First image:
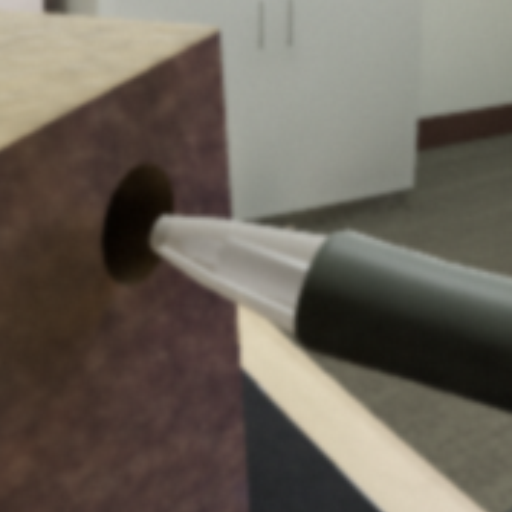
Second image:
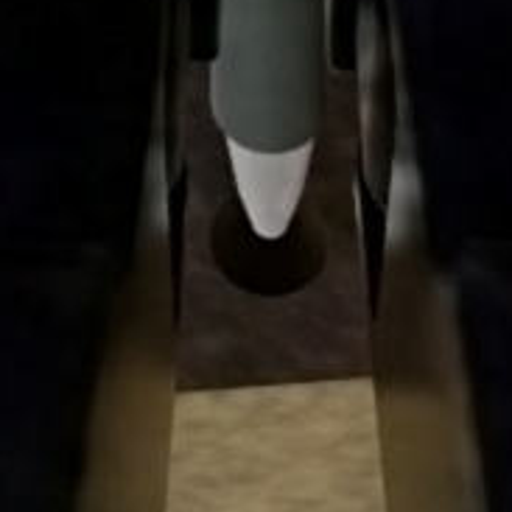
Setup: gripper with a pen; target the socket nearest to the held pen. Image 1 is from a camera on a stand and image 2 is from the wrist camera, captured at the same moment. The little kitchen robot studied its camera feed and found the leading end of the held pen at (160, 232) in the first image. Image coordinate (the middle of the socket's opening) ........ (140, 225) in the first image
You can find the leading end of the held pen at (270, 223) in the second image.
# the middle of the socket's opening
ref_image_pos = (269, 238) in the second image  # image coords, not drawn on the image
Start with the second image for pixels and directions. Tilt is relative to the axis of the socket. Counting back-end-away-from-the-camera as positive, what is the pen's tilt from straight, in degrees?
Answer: 7 degrees
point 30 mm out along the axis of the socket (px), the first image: (435, 287)
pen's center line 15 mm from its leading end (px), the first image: (298, 280)
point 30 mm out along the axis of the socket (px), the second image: (271, 63)
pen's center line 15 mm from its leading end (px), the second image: (270, 125)
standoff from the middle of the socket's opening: 2.4 mm
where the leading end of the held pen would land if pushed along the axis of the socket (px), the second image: (269, 235)
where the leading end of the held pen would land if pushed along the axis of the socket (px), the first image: (139, 228)
